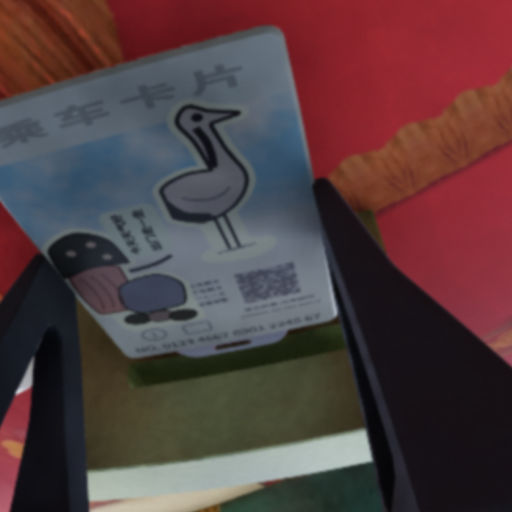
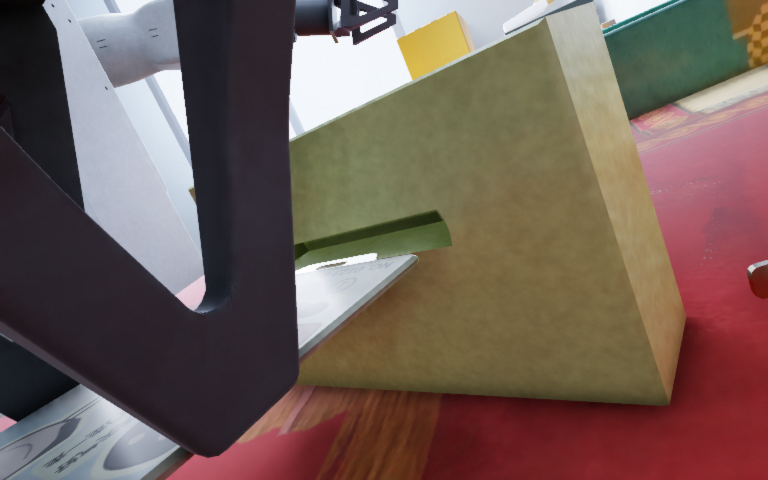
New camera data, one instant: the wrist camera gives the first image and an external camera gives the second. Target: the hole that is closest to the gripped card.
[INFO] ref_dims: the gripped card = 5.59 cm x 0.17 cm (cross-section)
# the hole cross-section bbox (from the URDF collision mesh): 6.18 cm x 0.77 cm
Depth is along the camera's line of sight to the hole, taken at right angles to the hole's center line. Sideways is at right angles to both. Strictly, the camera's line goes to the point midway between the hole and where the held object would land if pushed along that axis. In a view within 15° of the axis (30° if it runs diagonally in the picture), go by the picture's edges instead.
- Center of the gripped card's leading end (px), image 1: x=235, y=349
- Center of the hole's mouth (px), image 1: x=238, y=357
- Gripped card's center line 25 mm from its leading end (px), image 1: x=213, y=304
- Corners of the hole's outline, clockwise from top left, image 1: x=127, y=364, x=350, y=321, x=356, y=346, x=127, y=389
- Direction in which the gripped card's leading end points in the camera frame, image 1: [0.30, 0.63, 0.71]
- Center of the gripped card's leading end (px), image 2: x=341, y=260
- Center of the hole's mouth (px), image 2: x=336, y=250
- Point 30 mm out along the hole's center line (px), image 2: x=236, y=322
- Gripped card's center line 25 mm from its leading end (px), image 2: x=260, y=315
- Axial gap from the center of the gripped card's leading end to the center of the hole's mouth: 0.3 mm
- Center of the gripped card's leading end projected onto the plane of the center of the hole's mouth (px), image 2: x=341, y=259
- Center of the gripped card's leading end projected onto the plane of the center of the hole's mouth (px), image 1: x=235, y=350

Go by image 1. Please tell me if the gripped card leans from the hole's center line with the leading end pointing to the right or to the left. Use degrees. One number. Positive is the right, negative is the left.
1

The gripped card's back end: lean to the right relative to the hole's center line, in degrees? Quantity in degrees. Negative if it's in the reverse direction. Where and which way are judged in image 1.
-1

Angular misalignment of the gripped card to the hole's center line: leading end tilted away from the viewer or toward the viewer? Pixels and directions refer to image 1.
Away

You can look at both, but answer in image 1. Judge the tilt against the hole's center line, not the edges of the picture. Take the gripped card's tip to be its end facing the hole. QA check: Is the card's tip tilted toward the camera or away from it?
The tip is tilted 2° away from the camera.

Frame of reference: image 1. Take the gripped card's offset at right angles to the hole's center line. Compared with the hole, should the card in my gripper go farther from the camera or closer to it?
It should go closer to the camera.

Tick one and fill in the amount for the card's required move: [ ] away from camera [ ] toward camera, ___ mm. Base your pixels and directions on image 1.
Toward camera, 2.4 mm
